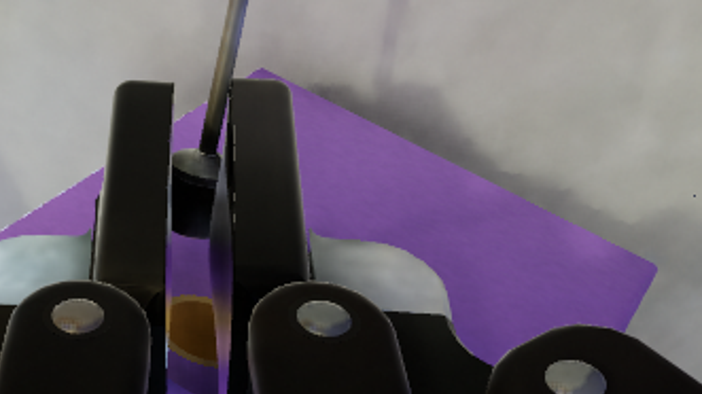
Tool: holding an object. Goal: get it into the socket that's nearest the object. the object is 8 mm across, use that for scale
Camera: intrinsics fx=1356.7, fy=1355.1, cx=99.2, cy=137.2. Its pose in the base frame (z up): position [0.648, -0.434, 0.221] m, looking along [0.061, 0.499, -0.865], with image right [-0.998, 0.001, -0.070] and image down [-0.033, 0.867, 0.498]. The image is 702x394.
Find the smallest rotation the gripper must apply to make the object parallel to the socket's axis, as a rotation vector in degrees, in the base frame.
[-9, 2, -5]
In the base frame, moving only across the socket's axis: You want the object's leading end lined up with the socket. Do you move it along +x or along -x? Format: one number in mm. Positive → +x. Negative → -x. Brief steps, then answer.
Move right ≈ 5.4 mm, along [-0.96, 0.23, 0.18]
Move to the far side ≈ -3.6 mm, along [-0.18, 0.04, -0.98]
x: 5.4 × -0.96 + -3.6 × -0.18 = -4.5 mm
So: -4.5
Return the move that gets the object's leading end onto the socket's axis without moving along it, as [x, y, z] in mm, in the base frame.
[-4.5, 1.1, 4.5]
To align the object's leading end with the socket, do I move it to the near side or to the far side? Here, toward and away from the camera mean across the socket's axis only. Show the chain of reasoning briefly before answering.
Leading end at (191, 226), socket at (206, 330)
Gap along the axis ≈ 10.4 mm
Pushed straight in, it lands at (168, 297)
Its miss has a component of 18.3 px to the far side
Scale that way ≈ 5.08 px/mm
Offset = 18.3 / 5.08 = 3.6 mm
So: near side
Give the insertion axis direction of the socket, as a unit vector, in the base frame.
[0.23, 0.97, 0.00]
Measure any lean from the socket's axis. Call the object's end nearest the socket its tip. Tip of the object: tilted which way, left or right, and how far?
6° to the right
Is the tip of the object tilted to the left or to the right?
The tip is tilted to the right.
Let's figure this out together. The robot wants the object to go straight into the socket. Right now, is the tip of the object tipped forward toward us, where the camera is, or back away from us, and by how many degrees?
Forward toward us, 8 degrees.
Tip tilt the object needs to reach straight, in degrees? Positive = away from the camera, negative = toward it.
+8°
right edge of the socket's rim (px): (249, 345)
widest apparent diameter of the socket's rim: 92 px
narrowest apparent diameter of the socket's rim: 54 px
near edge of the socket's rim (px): (197, 357)
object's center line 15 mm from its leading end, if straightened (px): (228, 115)
